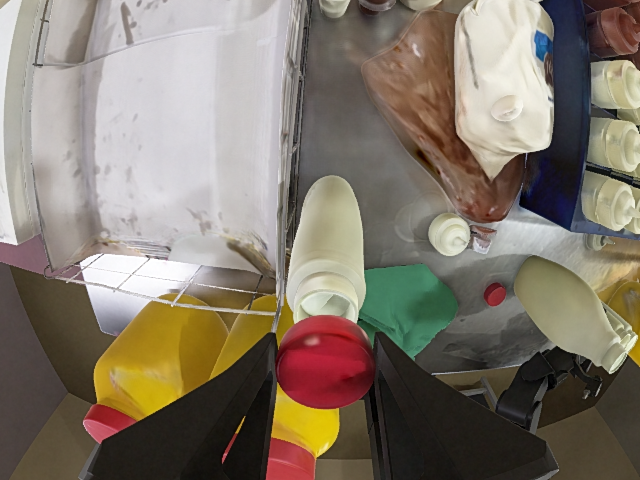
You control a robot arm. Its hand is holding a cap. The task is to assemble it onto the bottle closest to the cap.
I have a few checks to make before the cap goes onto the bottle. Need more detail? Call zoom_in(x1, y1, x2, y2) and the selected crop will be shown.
zoom_in(250, 260, 420, 430)
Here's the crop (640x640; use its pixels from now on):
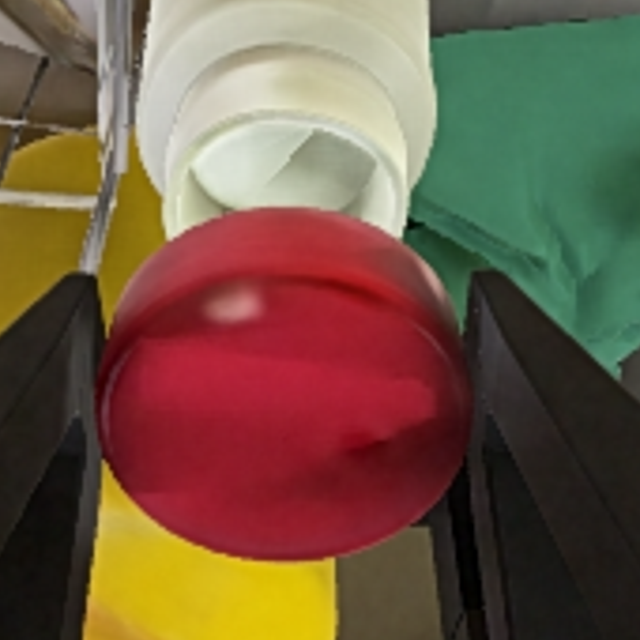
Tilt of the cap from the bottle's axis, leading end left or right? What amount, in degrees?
0°
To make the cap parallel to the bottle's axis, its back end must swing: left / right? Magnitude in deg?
0°
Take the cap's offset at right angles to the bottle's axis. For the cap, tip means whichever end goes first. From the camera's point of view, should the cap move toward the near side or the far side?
Toward the far side.
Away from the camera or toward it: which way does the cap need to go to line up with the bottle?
away
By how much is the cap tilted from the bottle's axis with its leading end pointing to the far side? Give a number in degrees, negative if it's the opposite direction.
10
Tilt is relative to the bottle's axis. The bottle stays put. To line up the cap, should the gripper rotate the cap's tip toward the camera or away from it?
Rotate the tip 10° toward the camera.
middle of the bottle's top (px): x=285, y=216
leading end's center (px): x=284, y=360
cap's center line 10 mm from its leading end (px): x=284, y=414
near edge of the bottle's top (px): x=285, y=109
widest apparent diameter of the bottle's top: 248 px
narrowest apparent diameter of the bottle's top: 197 px
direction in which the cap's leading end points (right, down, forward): [0.03, -0.18, 0.98]
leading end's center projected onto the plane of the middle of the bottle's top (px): x=285, y=203
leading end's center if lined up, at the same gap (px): x=284, y=374
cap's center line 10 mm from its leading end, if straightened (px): x=284, y=426
